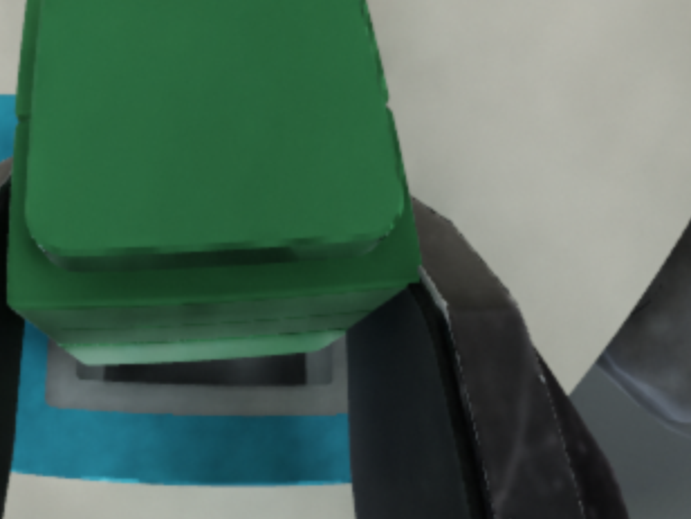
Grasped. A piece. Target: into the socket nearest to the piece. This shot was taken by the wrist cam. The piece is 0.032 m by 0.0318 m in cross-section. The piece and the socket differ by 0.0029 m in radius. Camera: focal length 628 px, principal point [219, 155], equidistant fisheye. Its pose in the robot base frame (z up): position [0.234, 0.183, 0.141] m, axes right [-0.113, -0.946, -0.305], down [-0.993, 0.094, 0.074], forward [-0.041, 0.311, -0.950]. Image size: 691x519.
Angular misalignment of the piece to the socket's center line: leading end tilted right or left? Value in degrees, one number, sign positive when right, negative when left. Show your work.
Leading end at [195, 245]
30 mm back along its center line: [202, 152]
If it were straight, that would be at [189, 164]
The difference has a component of 12.8 px right
At about 10.78 px/mm, that's 12.8 / 10.78 = 1.2 mm
Its back end leans asin(1.2 / 30) = 2° that way, so its leading end points left
So: -2
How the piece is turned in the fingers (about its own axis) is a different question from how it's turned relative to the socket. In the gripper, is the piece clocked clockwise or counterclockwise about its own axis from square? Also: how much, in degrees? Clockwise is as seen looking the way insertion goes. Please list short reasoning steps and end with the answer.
Across its leading end, its midline runs from [80, 250] to [309, 238]
Square in the fingers, that would run from [80, 239] to [309, 249]
So it's rolled about 6° counterclockwise
So: 6 degrees counterclockwise
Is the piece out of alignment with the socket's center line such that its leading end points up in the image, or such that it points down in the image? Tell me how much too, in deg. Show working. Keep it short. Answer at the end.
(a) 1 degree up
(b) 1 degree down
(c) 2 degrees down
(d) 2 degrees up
Leading end at [195, 245]
30 mm back along its center line: [202, 152]
If it were straight, that would be at [189, 164]
The difference has a component of 11.8 px up in the image
At about 9.99 px/mm, that's 11.8 / 9.99 = 1.2 mm
Its back end leans asin(1.2 / 30) = 2° that way, so its leading end points down in the image
So: c
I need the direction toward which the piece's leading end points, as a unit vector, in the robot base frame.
[-0.45, 0.38, -0.81]
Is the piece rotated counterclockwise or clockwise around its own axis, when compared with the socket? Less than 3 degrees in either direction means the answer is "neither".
Counterclockwise
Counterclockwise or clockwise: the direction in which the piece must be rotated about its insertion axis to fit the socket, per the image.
clockwise
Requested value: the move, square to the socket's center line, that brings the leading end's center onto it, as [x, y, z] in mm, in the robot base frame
[-0.3, -1.4, -0.4]
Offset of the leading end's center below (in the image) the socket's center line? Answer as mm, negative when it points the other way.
-0.1
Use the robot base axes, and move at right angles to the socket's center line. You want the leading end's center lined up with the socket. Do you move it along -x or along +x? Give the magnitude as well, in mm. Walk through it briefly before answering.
Move right ≈ 1.5 mm, along [-0.12, -0.94, -0.32]
Move down in the image ≈ 0.1 mm, along [-0.90, -0.03, 0.43]
x: 1.5 × -0.12 + 0.1 × -0.9 = -0.3 mm
So: 0.3 mm -x
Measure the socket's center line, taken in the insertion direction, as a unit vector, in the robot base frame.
[-0.42, 0.34, -0.84]
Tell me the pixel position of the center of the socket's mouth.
[206, 259]
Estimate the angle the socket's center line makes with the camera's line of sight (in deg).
13
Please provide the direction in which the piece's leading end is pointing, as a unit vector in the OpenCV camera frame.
[-0.06, 0.42, 0.91]
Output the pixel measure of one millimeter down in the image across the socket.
6.5
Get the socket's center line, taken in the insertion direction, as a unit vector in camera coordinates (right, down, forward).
[-0.02, 0.38, 0.92]
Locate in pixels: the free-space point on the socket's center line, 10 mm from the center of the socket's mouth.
[206, 243]
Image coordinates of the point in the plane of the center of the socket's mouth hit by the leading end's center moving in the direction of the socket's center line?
[196, 259]
